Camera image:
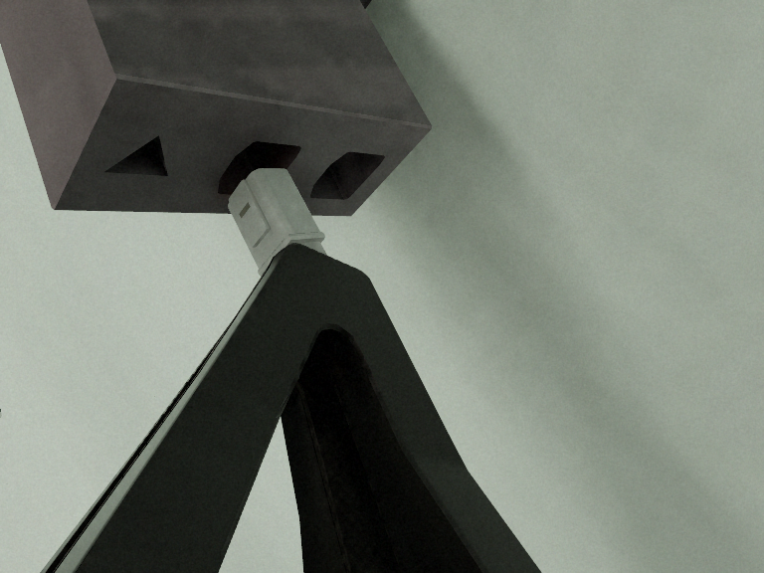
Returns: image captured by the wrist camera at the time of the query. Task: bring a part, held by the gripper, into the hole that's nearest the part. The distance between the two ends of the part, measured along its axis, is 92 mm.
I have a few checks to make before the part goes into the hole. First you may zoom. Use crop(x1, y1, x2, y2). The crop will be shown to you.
crop(170, 70, 360, 260)
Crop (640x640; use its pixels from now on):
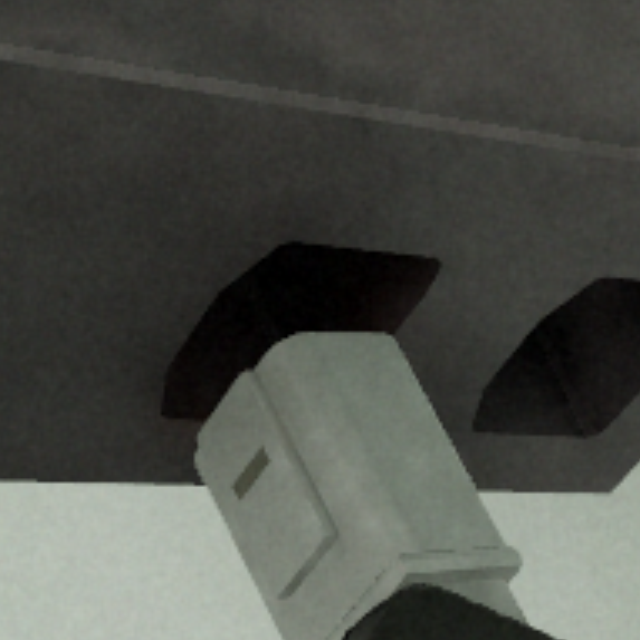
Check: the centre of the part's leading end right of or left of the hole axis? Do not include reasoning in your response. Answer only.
left
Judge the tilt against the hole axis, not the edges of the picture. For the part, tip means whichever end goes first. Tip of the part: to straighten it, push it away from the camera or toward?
Away
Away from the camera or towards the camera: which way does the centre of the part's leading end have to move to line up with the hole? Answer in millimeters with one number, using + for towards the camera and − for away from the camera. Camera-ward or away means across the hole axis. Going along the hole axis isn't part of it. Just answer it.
2
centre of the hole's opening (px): [292, 338]
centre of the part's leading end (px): [287, 401]
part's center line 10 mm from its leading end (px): [371, 564]
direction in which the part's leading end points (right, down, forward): [-0.46, -0.83, 0.30]
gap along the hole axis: 2 mm
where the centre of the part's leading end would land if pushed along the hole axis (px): [271, 366]
